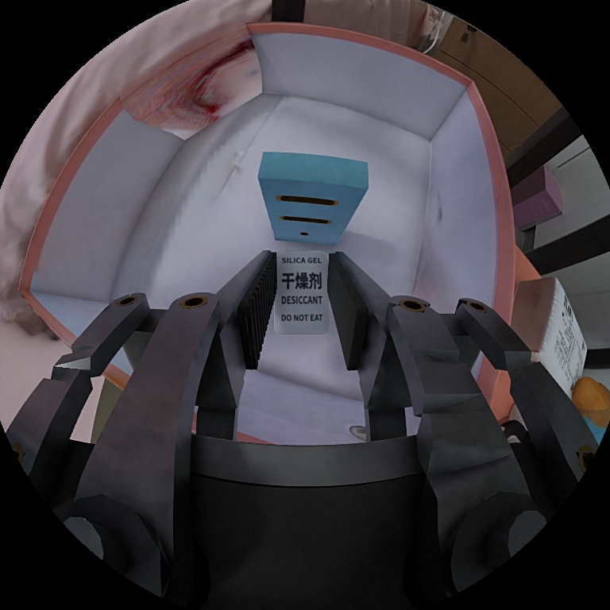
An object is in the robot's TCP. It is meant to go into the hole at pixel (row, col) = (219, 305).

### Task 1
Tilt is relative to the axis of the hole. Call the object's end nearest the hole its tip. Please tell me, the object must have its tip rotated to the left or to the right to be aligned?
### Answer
To the right.

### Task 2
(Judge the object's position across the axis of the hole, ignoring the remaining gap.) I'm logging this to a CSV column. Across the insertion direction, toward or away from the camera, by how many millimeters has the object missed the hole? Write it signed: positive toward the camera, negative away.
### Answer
16.8

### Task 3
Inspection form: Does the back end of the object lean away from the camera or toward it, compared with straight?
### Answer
The back end leans 4° toward the camera.

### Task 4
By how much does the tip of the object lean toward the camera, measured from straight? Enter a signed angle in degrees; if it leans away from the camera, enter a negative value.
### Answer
-4°
